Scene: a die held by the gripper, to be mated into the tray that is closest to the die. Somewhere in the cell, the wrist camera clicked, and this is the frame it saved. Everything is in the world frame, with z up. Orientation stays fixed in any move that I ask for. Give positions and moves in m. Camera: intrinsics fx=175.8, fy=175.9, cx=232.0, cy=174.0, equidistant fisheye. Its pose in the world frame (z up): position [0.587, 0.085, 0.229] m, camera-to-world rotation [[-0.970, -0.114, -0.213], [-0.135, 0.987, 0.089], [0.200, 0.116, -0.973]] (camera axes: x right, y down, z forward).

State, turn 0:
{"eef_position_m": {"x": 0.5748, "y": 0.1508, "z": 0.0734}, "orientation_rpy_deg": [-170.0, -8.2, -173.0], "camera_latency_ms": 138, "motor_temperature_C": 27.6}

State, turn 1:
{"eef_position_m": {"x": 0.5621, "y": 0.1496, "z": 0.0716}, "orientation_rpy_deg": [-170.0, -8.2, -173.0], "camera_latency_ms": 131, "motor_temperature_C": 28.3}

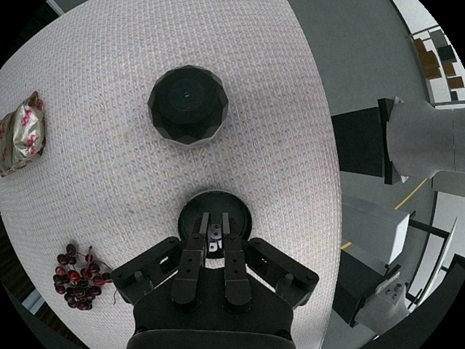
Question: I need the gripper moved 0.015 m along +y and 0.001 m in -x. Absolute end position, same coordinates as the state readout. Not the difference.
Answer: {"x": 0.5611, "y": 0.1646, "z": 0.0716}

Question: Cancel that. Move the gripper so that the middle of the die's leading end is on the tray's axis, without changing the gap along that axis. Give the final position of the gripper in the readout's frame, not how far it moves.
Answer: {"x": 0.5624, "y": 0.1491, "z": 0.0716}

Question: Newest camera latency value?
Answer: 131 ms
